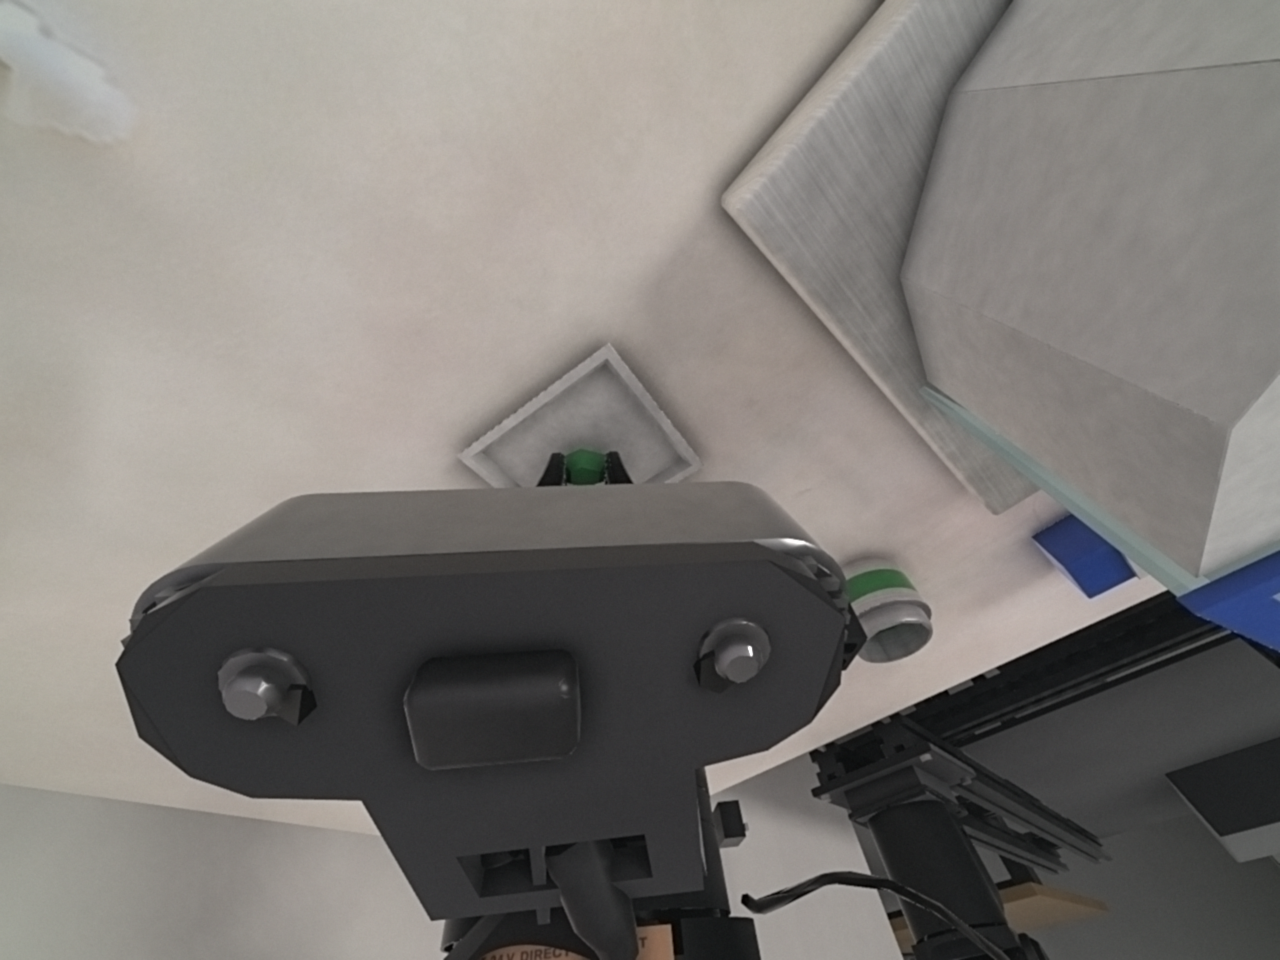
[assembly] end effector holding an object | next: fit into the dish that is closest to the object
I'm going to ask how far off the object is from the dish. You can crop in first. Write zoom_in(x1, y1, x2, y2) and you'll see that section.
zoom_in(420, 220, 820, 620)
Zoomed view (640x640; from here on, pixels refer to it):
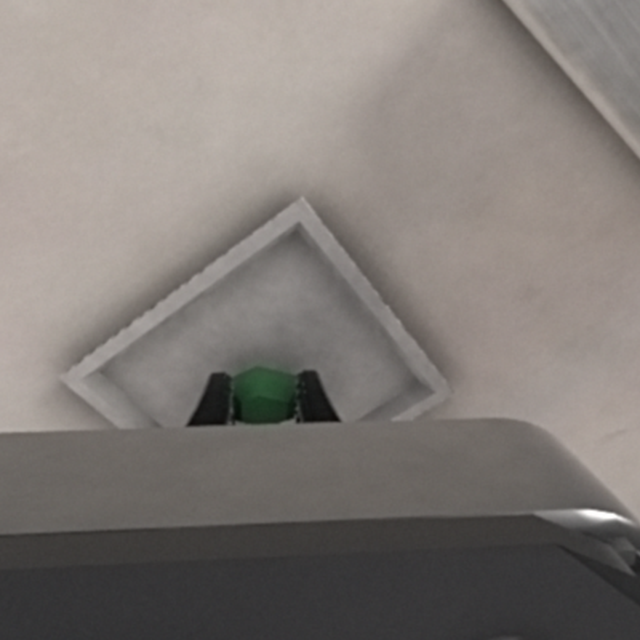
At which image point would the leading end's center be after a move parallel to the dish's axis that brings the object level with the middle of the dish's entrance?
(264, 377)
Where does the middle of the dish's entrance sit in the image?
(263, 386)
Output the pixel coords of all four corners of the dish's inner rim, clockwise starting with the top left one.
(81, 380), (299, 222), (435, 392), (237, 511)
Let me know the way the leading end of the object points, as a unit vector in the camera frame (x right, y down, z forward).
[-0.09, -0.54, 0.83]
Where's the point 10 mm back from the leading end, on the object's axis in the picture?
(263, 406)
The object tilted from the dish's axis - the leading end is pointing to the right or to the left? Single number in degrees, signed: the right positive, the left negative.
0.2
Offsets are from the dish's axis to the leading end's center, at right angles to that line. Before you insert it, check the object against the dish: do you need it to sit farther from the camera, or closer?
Farther
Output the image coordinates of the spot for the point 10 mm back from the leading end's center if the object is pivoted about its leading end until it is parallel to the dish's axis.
(263, 408)
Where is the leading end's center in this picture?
(264, 387)
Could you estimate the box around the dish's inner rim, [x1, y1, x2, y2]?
[81, 222, 435, 511]
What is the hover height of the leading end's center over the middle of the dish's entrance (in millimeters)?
4.6
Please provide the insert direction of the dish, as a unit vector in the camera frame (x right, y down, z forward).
[-0.09, -0.60, 0.79]
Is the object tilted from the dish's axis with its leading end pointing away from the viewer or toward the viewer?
away
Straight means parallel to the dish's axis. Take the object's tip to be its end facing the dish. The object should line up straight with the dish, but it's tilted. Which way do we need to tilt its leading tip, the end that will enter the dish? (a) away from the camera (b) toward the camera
b
